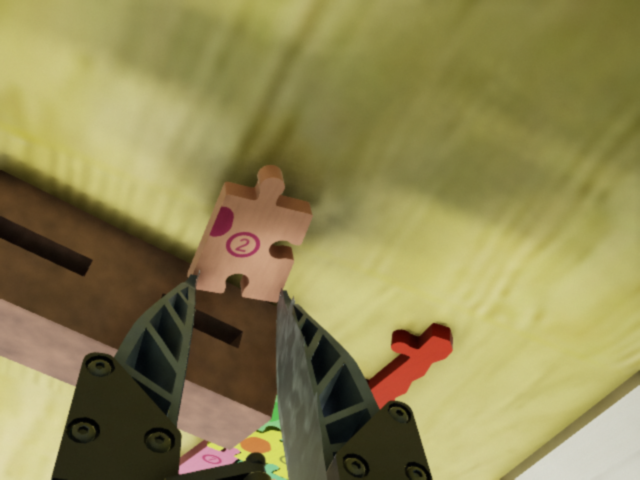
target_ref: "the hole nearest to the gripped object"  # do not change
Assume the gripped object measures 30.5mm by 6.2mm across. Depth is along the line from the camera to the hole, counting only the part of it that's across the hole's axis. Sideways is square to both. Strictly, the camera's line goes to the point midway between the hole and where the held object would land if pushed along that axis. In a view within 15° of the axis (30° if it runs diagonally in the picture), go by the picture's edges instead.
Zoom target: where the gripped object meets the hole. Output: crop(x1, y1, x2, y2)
crop(130, 160, 370, 400)
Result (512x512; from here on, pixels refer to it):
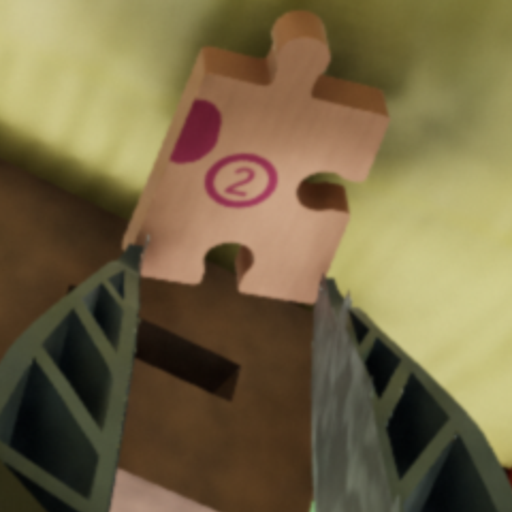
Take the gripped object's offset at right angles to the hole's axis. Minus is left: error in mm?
0.7 mm
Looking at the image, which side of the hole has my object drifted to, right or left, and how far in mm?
Right, 0.7 mm
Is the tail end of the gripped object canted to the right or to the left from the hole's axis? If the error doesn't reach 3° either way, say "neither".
Left
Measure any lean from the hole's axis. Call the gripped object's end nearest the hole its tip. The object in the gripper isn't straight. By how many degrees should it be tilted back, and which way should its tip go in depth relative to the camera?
7°, tip away from the camera
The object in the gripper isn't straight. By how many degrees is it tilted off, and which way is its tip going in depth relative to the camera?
7°, tip toward the camera
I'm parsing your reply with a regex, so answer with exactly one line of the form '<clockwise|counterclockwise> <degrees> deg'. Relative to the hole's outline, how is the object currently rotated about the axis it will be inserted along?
counterclockwise 14 deg
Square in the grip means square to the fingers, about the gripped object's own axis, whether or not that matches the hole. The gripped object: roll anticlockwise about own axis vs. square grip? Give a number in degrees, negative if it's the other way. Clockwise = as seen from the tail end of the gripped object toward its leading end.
7
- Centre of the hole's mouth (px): (151, 343)
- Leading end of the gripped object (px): (219, 274)
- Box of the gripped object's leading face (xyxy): [121, 243, 314, 305]
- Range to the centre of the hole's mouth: 23.6 cm
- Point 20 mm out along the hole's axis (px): (203, 285)
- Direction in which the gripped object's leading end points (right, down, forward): [-0.39, 0.72, 0.57]
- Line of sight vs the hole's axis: 36°
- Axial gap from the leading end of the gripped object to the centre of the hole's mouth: 24.1 mm
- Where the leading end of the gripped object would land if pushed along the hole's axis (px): (155, 346)
